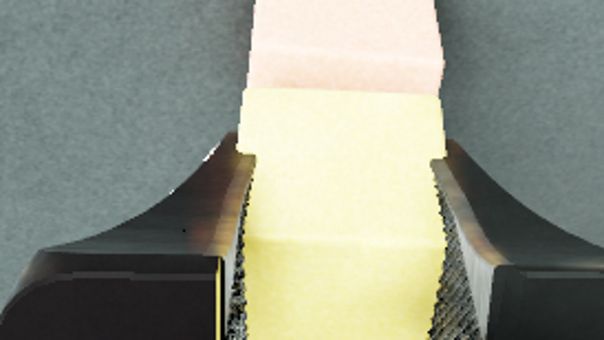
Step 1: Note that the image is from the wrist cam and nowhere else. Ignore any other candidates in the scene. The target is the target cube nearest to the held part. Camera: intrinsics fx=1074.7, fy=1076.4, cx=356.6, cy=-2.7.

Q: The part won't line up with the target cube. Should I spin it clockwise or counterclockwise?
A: Spin it 4° clockwise.
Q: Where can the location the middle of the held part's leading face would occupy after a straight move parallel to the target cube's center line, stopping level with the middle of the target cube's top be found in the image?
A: (337, 148)
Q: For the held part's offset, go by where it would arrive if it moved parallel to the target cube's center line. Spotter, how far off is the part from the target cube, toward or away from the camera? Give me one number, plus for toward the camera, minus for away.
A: -4.0 mm
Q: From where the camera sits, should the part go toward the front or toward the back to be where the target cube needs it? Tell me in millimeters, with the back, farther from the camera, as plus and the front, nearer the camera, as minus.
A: -4.0 mm
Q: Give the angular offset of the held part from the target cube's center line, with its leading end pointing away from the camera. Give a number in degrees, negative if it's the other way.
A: -6
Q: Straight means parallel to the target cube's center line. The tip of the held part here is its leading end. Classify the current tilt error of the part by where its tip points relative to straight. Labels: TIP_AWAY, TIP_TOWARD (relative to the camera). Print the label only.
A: TIP_TOWARD
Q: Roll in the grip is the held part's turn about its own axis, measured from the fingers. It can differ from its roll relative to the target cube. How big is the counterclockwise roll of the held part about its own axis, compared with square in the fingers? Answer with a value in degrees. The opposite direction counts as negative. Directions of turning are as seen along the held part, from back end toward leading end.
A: -1
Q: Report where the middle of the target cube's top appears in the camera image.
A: (337, 131)
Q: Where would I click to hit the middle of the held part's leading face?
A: (337, 157)
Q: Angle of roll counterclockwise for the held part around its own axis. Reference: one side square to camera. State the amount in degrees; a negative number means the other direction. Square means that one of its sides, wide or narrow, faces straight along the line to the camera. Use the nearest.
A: -3
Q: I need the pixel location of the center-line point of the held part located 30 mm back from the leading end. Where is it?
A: (335, 290)
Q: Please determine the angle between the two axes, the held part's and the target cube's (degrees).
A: 6°
